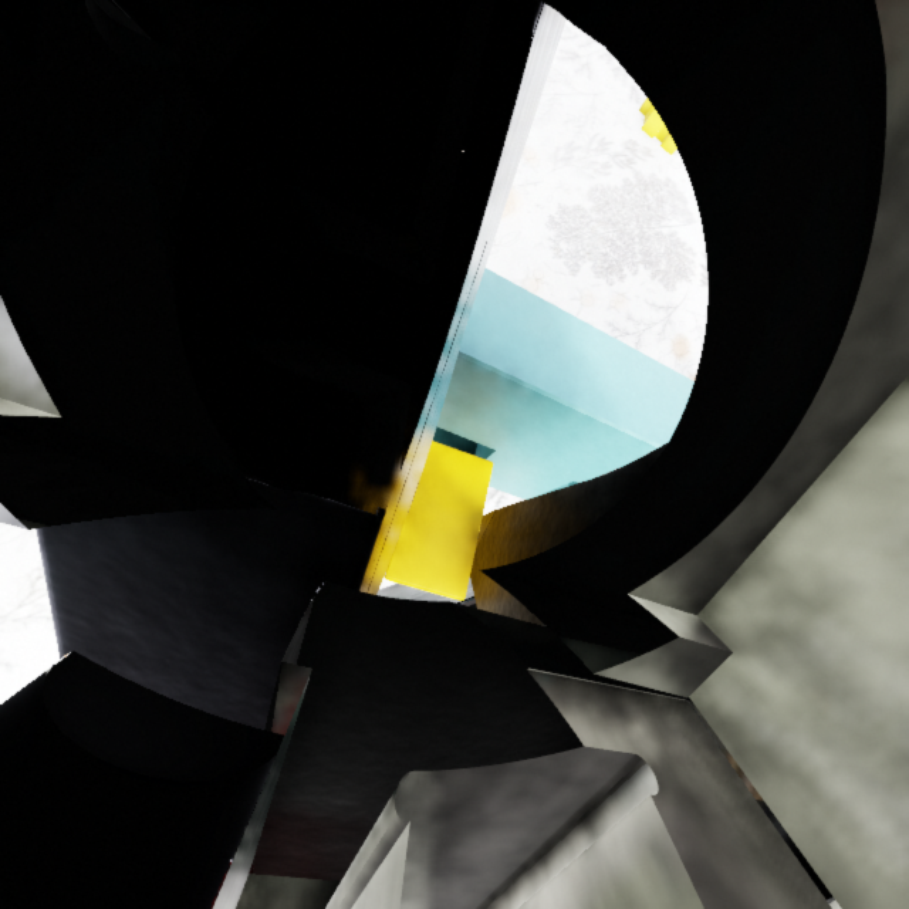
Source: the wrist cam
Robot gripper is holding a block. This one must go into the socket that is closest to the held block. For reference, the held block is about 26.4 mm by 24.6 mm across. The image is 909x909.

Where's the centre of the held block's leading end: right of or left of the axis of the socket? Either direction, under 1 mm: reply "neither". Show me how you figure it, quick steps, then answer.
Leading end at (455, 461), socket at (452, 450)
Gap along the axis ≈ 2.6 mm
Pushed straight in, it lands at (456, 456)
Its miss has a component of 5.0 px right
Scale that way ≈ 2.34 px/mm
Offset = 5.0 / 2.34 = 2.1 mm
So: Right

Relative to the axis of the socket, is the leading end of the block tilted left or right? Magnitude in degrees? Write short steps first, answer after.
Leading end at (455, 461)
50 mm back along its center line: (419, 587)
If it were straight, that would be at (421, 588)
The difference has a component of 2.1 px left
At about 2.89 px/mm, that's 2.1 / 2.89 = 0.7 mm
Its rear end leans asin(0.7 / 50) = 1° that way, so its leading end points right
So: Right, 1°

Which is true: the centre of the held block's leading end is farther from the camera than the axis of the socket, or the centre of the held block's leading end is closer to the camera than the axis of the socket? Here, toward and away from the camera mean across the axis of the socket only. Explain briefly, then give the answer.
Leading end at (455, 461), socket at (452, 450)
Gap along the axis ≈ 2.6 mm
Pushed straight in, it lands at (456, 456)
Its miss has a component of 4.5 px farther from the camera
Scale that way ≈ 1.08 px/mm
Offset = 4.5 / 1.08 = 4.2 mm
So: Farther

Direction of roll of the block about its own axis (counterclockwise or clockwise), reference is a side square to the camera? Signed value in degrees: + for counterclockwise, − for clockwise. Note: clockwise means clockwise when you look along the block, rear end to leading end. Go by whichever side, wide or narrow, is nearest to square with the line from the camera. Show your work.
Across its leading end, its midline runs from (426, 451) to (483, 471)
Square to the camera, that would run from (425, 453) to (484, 469)
So it's rolled about 8° clockwise
So: -8
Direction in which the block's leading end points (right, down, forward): [0.25, -0.87, 0.43]
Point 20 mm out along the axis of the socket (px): (440, 494)
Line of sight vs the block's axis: 66°
